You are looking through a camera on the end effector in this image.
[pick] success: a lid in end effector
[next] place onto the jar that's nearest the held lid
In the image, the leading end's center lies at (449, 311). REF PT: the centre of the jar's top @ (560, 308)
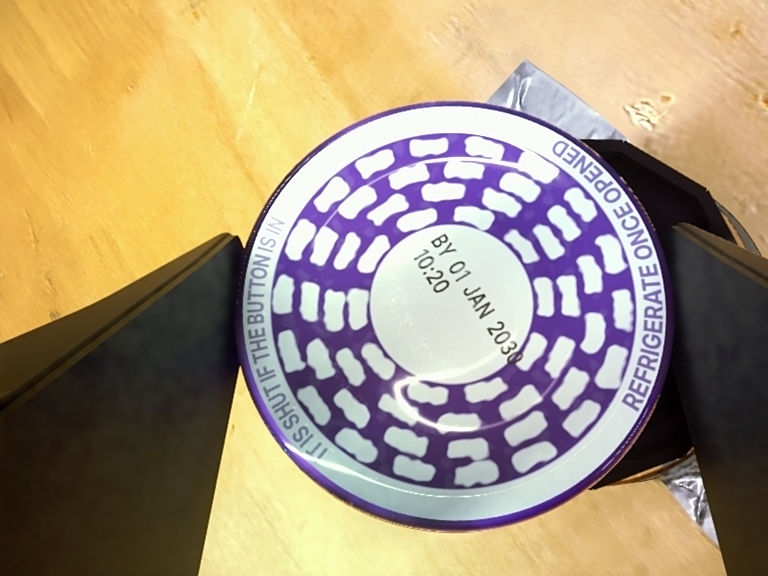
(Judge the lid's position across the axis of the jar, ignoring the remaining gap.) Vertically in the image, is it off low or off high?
Low

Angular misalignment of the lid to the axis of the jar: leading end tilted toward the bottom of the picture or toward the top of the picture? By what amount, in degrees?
Down, 9°

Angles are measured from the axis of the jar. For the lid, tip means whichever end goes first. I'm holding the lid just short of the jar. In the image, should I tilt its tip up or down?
Up

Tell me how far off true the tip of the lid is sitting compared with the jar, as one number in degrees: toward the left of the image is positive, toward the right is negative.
16°

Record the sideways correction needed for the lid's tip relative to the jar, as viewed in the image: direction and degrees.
Right, 16°
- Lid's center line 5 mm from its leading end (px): (450, 305)
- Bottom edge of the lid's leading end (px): (451, 533)
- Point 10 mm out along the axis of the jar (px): (553, 306)
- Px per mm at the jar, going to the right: 6.0
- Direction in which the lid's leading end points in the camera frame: [0.05, 0.22, 0.98]

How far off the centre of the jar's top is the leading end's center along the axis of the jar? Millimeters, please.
Can't tell exactly when looking along the axis: probably 2 to 16 mm. A side view would help.
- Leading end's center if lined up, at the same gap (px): (549, 305)
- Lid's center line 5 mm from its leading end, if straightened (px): (441, 310)
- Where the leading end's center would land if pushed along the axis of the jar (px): (469, 314)
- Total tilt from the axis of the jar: 19°
